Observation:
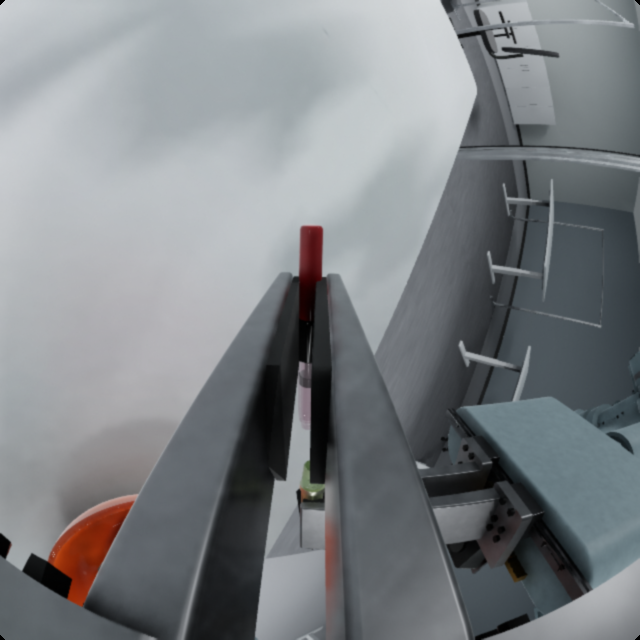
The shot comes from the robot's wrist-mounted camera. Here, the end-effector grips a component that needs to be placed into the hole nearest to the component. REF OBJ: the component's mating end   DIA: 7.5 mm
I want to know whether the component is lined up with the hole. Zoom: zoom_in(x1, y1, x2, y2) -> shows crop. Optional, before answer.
zoom_in(230, 350, 390, 510)
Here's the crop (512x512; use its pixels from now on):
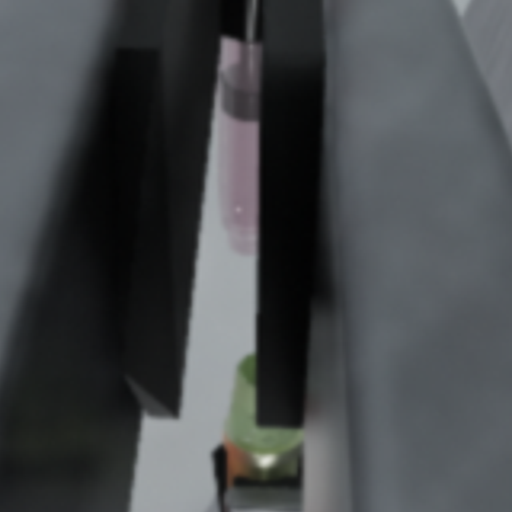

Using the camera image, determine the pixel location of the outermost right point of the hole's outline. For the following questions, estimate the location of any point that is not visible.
[296, 370]

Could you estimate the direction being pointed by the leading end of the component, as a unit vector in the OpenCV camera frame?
[-0.03, 0.92, 0.40]

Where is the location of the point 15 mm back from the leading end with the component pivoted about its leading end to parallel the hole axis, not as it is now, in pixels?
[255, 125]

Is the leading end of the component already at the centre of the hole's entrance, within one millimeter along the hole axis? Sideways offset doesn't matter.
No

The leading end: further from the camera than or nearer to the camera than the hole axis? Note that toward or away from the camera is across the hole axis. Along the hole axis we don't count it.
Nearer

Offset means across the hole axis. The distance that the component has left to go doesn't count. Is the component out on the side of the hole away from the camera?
No

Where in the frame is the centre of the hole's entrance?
[268, 369]

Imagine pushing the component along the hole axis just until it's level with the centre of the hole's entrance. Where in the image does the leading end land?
[244, 374]

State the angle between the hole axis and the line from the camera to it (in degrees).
51°

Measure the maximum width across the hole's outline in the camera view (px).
56 px

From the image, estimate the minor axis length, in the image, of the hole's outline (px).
34 px

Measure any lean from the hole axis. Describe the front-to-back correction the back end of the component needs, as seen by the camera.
Leaning away from the camera

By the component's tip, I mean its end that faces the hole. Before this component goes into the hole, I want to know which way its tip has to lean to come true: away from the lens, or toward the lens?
Toward the lens

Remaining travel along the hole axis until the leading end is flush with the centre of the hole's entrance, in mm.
20.7 mm

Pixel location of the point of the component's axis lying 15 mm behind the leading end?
[251, 138]

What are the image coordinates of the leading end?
[250, 239]
